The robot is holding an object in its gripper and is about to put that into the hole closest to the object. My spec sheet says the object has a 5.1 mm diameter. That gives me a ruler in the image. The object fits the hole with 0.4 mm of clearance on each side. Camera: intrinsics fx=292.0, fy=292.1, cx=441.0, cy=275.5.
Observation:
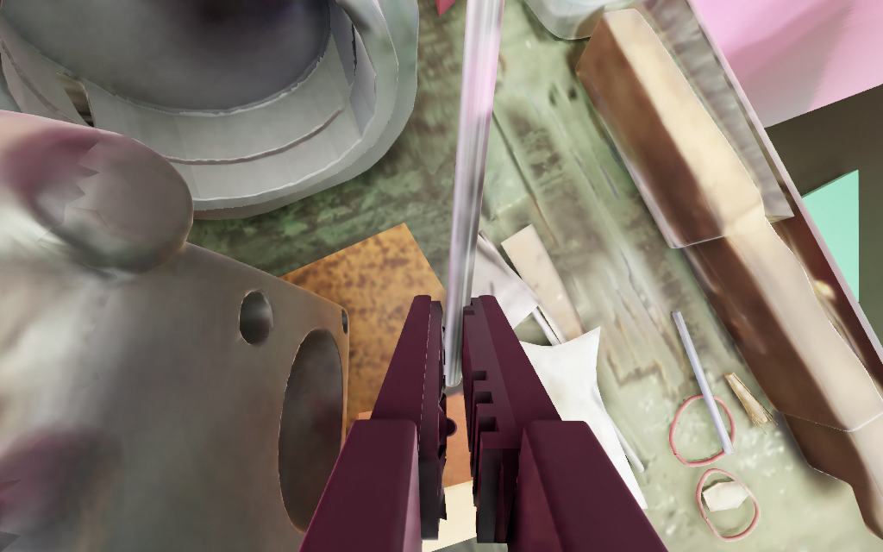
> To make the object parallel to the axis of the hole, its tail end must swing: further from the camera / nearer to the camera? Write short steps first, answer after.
If it were straight, the object would be seen about 52° from end-on
It's seen about 43° from end-on
Its tail end leans 52 - 43 = 9° nearer to the camera, so its leading end points further from the camera
So: Further
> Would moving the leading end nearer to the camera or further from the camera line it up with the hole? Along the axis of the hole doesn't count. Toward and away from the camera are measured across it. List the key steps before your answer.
Leading end at (451, 379), hole at (444, 426)
Gap along the axis ≈ 18.1 mm
Pushed straight in, it lands at (445, 436)
Its miss has a component of 9.8 px nearer to the camera
Scale that way ≈ 3.02 px/mm
Offset = 9.8 / 3.02 = 3.2 mm
So: Further
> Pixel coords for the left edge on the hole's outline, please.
(433, 425)
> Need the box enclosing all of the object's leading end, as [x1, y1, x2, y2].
[440, 371, 461, 388]
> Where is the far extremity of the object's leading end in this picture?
(451, 372)
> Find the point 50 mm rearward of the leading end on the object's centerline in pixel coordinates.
(470, 163)
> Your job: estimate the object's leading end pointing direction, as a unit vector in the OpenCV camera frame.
[-0.05, 0.89, 0.46]
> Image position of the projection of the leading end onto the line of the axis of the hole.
(450, 371)
